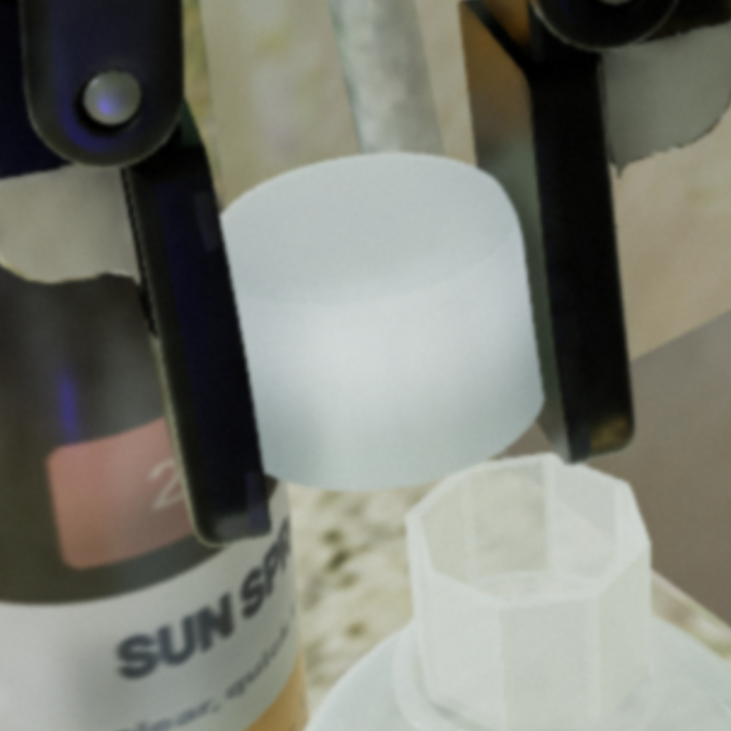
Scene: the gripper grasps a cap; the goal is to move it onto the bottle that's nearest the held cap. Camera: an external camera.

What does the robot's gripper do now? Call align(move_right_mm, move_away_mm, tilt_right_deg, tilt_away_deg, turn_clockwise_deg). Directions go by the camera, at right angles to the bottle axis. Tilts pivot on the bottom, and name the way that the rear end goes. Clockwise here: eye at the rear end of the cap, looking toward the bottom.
align(12.0, 4.0, 3, -6, 0)

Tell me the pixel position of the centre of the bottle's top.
(524, 528)

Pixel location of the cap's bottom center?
(385, 404)

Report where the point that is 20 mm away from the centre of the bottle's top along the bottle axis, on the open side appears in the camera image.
(515, 359)

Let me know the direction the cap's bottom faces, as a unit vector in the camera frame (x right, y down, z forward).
[0.15, 0.88, 0.46]

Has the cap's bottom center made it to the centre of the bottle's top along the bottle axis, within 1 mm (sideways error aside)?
No

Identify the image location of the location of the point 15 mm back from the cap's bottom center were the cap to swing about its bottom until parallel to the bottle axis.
(372, 266)

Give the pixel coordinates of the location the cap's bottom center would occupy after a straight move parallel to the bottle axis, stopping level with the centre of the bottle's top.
(400, 563)

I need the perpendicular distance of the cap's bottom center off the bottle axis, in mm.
12.7 mm
